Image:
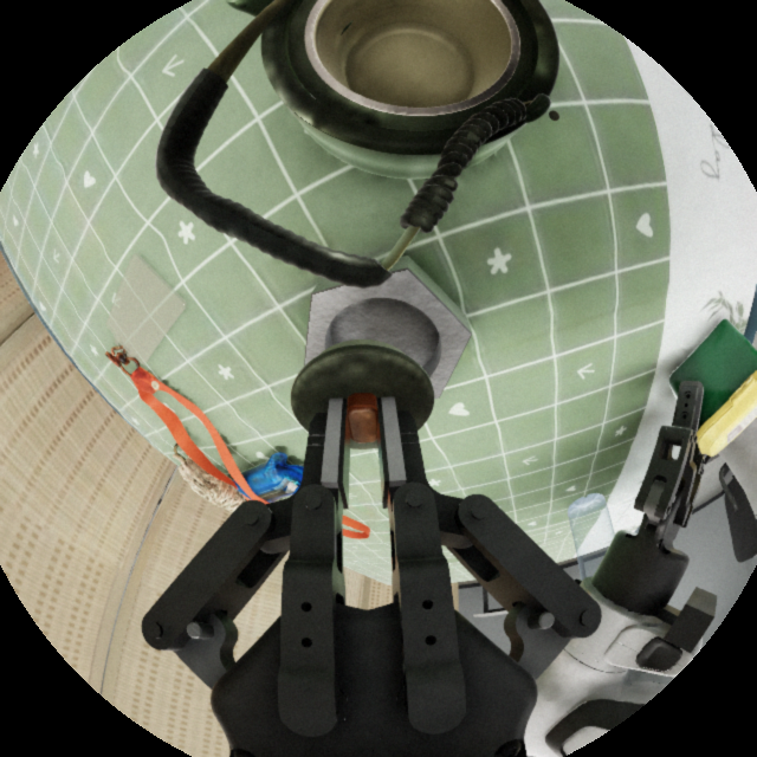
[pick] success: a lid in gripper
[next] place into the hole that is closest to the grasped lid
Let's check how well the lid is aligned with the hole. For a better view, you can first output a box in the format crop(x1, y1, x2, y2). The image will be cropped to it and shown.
crop(270, 190, 530, 450)
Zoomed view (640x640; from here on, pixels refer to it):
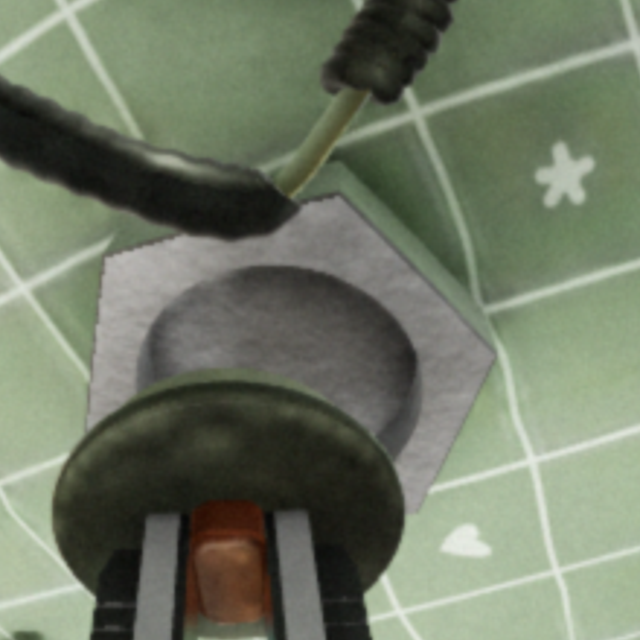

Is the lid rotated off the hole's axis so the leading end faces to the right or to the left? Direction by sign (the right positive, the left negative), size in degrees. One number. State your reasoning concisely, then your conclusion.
Leading end at (228, 480)
20 mm back along its center line: (229, 567)
If it were straight, that would be at (212, 565)
The difference has a component of 16.3 px to the right
At about 6.3 px/mm, that's 16.3 / 6.3 = 2.6 mm
Its rear end leans asin(2.6 / 20) = 7° that way, so its leading end points to the left
So: -7

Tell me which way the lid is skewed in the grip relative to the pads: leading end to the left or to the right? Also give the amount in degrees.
0°

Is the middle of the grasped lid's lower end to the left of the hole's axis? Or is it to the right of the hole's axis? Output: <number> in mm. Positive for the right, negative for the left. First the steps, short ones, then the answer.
Leading end at (228, 480), hole at (277, 397)
Gap along the axis ≈ 27.0 mm
Pushed straight in, it lands at (244, 393)
Its miss has a component of 33.8 px to the left
Scale that way ≈ 4.82 px/mm
Offset = 33.8 / 4.82 = 7.0 mm
So: -7.0
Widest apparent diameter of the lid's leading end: 273 px
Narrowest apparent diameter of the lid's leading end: 202 px
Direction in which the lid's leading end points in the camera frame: [-0.05, -0.67, 0.75]
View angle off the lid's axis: 43°
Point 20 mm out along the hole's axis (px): (270, 460)
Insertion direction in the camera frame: [0.08, -0.65, 0.75]
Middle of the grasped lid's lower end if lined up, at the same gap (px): (266, 486)
